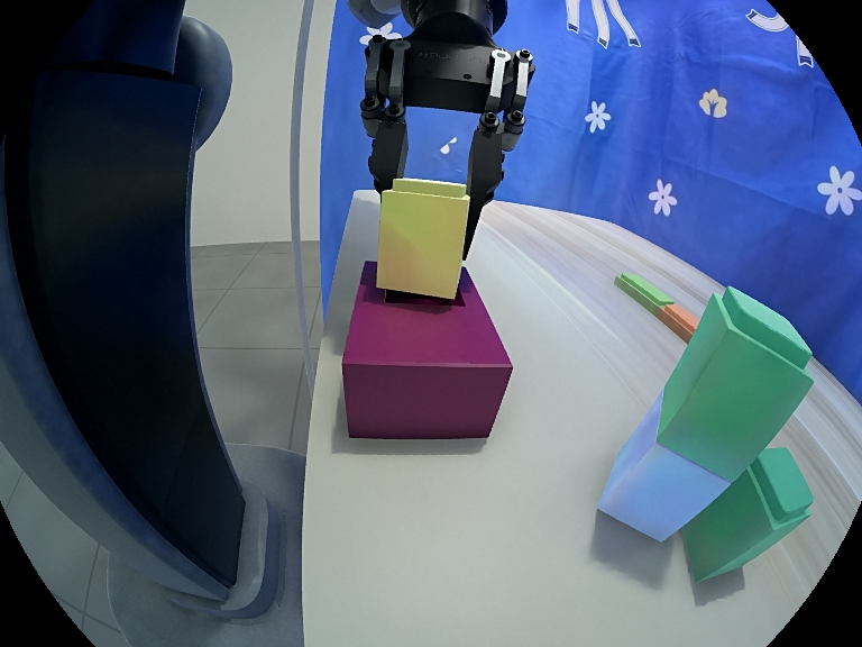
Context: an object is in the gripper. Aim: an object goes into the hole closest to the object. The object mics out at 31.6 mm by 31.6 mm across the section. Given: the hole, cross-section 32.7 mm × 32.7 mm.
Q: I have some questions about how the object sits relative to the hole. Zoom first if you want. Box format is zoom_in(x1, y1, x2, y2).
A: zoom_in(310, 140, 520, 350)
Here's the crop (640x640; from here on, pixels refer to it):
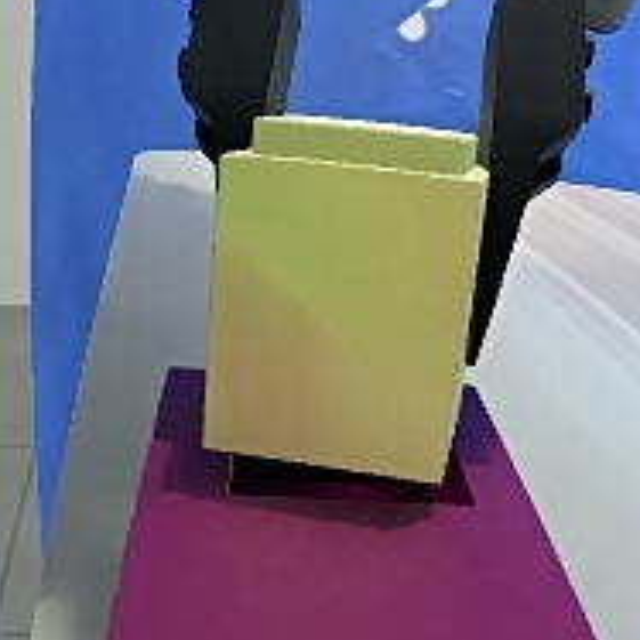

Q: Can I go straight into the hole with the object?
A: No. Swing the object's upper end 5° to the near side, pivoting on its leading end. Turn it 15° counterclockwise, as seen from its upper end. Shift the object 0.7 mm right. Then slide it straight in.

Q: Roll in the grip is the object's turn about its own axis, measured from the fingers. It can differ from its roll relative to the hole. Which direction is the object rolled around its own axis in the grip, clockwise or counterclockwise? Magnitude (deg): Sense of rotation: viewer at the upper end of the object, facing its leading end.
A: 7° clockwise

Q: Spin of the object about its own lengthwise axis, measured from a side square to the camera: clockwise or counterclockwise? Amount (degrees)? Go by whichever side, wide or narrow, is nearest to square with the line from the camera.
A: 9° clockwise
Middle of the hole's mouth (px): (344, 445)
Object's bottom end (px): (341, 427)
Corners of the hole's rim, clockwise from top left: (234, 395), (438, 407), (476, 506), (228, 494)
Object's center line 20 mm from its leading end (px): (355, 291)
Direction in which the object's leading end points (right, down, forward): [-0.10, 0.89, 0.45]
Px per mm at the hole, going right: 6.9
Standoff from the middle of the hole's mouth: 2.8 mm
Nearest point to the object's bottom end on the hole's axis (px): (346, 427)
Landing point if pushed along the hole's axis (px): (339, 445)
